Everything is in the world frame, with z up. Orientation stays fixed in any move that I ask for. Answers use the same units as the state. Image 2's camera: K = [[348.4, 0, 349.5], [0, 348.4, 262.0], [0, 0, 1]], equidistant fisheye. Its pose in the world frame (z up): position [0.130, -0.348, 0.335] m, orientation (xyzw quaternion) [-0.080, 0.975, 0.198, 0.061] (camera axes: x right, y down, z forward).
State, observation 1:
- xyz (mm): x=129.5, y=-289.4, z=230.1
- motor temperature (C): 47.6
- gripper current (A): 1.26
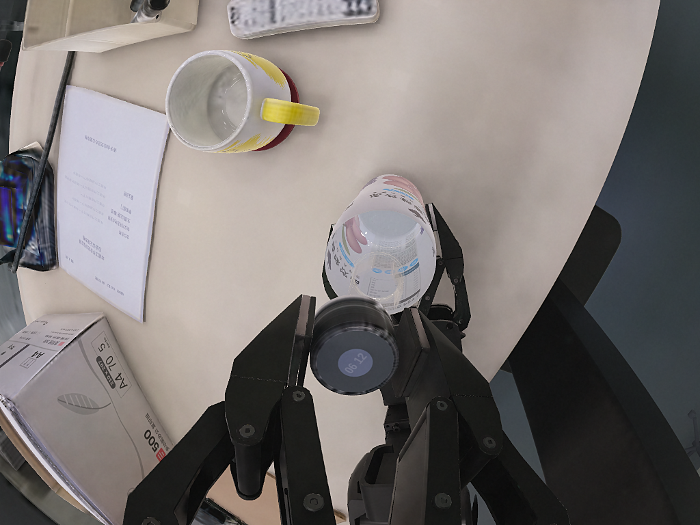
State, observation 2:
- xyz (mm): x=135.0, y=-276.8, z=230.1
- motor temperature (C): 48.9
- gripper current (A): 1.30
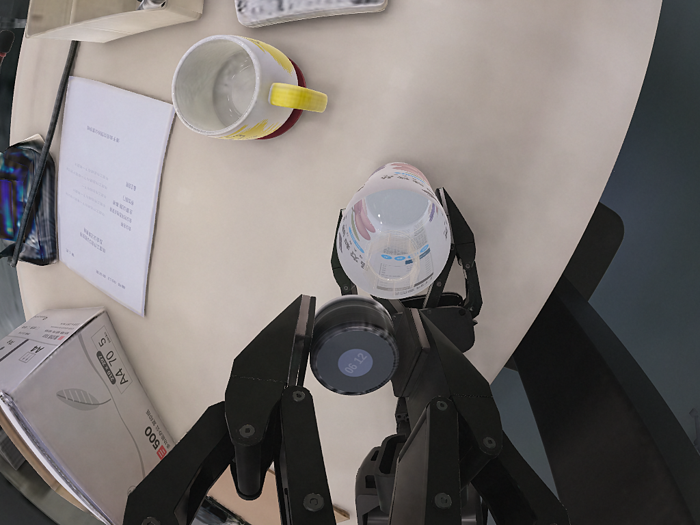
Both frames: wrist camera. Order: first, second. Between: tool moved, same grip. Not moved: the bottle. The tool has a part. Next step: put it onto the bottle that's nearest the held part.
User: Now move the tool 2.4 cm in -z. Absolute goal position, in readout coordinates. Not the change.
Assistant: x=135.0, y=-276.8, z=206.1

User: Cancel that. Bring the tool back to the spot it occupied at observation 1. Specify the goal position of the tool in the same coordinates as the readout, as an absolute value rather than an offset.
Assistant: x=129.5, y=-289.4, z=230.1
